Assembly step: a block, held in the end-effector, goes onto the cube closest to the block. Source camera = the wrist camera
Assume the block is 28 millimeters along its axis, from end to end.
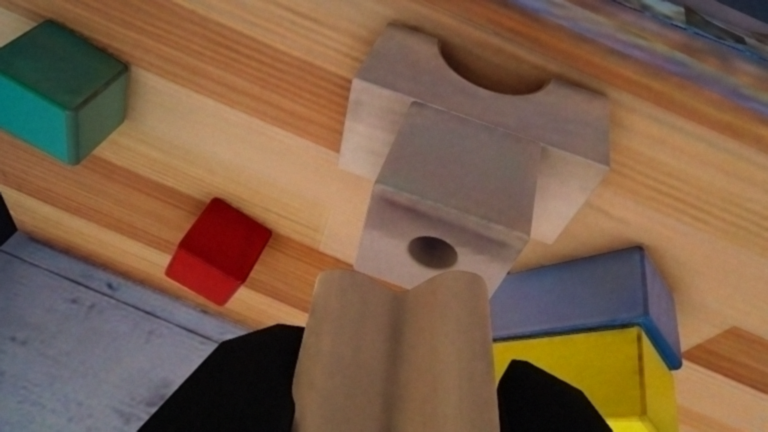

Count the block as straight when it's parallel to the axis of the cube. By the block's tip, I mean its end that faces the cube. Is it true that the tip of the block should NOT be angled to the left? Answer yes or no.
yes
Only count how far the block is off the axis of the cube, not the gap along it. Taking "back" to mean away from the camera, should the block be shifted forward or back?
back
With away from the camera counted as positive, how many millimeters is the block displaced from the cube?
-14 mm
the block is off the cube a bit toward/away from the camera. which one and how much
toward, 14 mm
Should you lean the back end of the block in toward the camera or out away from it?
away
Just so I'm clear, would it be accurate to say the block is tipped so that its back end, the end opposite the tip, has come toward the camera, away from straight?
Yes
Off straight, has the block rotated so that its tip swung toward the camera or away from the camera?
Away from the camera
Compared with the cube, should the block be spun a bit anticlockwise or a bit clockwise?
clockwise
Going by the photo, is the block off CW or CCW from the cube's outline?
It's off 17° CCW.
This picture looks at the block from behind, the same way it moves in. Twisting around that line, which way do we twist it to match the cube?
Clockwise.
